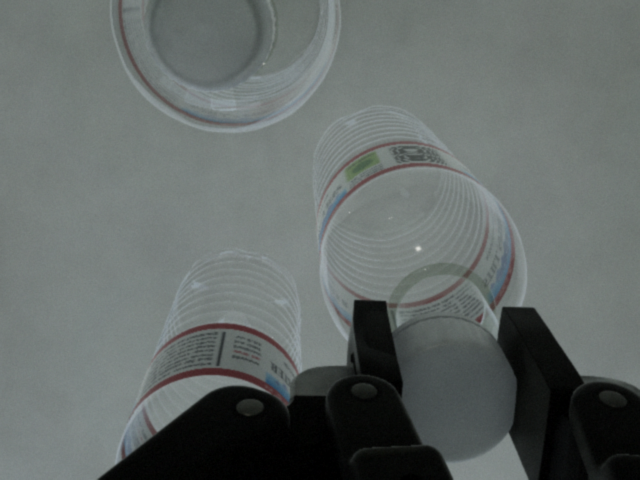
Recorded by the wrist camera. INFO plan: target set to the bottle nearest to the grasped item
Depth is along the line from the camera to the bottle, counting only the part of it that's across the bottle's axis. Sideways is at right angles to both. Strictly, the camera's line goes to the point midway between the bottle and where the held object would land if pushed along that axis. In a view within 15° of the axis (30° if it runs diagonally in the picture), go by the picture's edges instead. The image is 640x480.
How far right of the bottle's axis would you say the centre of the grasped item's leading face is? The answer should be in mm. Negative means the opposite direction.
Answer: -5.8

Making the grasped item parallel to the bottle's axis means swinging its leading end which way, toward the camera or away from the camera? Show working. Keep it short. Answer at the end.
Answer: If it were straight, the grasped item would be seen about 30° from end-on
It's seen about 27° from end-on
Its back end leans 30 - 27 = 3° toward the camera, so its leading end points away from the camera
=> Toward

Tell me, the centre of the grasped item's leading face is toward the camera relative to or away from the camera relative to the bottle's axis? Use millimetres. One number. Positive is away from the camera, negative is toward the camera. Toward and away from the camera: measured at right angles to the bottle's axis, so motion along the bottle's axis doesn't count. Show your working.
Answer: Leading end at (439, 372), bottle at (441, 316)
Gap along the axis ≈ 41.3 mm
Pushed straight on, it lands at (411, 298)
Its miss has a component of 27.4 px toward the camera
Scale that way ≈ 3.39 px/mm
Offset = 27.4 / 3.39 = 8.1 mm
=> -8.1

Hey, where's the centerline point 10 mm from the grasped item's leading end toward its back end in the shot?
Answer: (447, 394)

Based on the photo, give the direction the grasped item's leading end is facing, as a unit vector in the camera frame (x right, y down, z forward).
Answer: [-0.02, -0.27, 0.96]

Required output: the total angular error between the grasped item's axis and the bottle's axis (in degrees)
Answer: 3°
